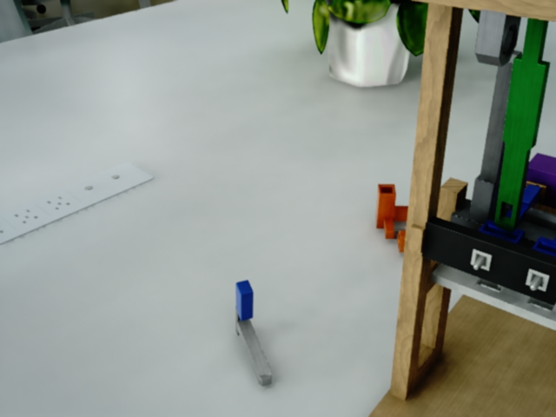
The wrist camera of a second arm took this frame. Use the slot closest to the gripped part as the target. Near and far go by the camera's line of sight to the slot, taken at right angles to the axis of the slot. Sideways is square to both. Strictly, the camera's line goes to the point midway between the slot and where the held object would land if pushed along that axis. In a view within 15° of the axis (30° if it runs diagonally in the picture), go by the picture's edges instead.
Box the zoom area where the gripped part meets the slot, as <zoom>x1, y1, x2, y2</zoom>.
<zoom>450, 150, 550, 250</zoom>
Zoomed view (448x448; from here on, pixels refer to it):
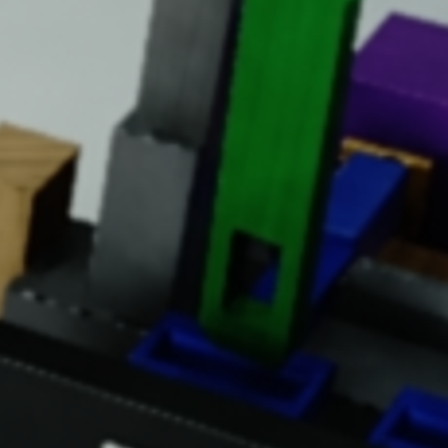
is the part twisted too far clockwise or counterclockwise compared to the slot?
clockwise
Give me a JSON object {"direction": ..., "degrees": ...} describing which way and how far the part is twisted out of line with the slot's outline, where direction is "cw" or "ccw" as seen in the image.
{"direction": "cw", "degrees": 7}
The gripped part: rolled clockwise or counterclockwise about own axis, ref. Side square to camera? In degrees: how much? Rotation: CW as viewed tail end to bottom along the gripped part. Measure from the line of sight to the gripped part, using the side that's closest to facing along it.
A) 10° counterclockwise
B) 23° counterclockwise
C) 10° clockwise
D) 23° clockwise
D
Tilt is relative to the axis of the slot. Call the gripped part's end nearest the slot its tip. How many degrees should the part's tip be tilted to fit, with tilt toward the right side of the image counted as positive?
-2°
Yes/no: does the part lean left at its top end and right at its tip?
yes
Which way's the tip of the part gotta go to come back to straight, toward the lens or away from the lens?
Toward
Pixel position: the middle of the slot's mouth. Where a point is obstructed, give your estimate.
(229, 365)
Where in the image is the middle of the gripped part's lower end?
(247, 355)
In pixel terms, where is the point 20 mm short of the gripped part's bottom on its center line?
(267, 227)
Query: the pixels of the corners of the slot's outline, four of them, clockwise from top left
(171, 330), (309, 374), (289, 401), (150, 355)
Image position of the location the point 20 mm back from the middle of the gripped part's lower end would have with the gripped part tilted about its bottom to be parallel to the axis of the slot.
(274, 220)
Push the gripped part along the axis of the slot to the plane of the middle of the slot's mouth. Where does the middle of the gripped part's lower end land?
(246, 361)
